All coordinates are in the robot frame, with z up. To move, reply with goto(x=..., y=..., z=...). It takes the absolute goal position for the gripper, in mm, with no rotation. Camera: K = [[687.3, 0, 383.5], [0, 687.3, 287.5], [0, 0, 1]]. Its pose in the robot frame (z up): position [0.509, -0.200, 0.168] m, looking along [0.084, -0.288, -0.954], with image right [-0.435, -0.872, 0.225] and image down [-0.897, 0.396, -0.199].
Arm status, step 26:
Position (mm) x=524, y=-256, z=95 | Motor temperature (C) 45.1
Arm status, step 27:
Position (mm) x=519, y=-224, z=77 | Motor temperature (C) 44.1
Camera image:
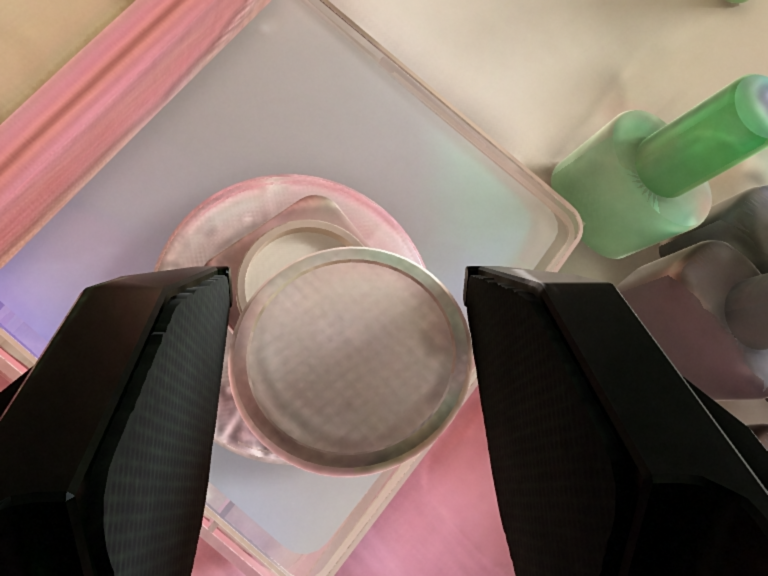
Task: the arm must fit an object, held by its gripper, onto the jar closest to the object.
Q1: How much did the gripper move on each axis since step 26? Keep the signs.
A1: x=-5, y=32, z=-18
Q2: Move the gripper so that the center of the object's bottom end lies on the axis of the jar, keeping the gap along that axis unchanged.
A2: goto(x=536, y=-230, z=77)
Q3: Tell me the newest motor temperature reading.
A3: 44.1 C
